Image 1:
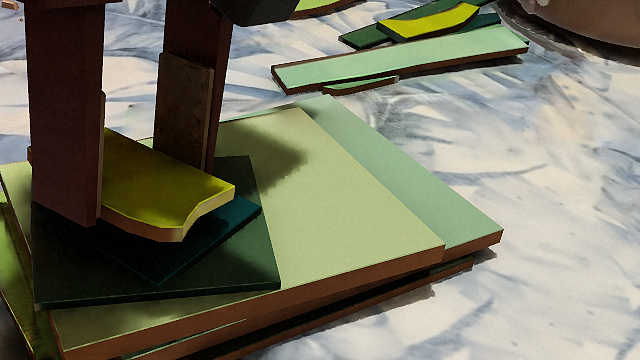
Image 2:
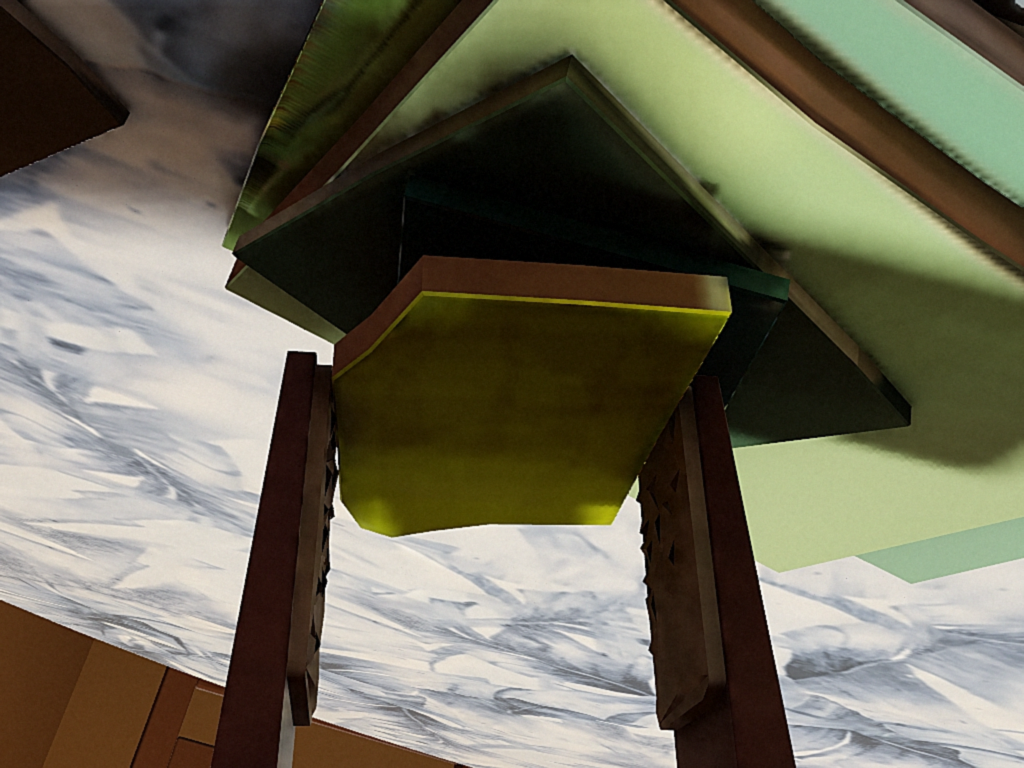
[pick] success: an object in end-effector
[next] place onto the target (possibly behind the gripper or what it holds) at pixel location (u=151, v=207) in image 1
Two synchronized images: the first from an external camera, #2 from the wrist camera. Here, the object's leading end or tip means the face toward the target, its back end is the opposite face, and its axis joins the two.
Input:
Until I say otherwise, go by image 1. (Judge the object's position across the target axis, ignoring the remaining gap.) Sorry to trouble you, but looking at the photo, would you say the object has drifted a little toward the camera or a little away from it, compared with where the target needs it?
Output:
toward
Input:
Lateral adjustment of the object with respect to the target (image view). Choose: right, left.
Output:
Right
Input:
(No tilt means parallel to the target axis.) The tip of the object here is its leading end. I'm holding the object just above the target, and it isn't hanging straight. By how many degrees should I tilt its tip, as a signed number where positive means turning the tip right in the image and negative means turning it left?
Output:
7°
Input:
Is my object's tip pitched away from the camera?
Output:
No.
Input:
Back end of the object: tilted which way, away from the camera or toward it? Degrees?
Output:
Away from the camera, 12°
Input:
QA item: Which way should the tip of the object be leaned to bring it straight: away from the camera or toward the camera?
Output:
The tip should be leaned 12° away from the camera.
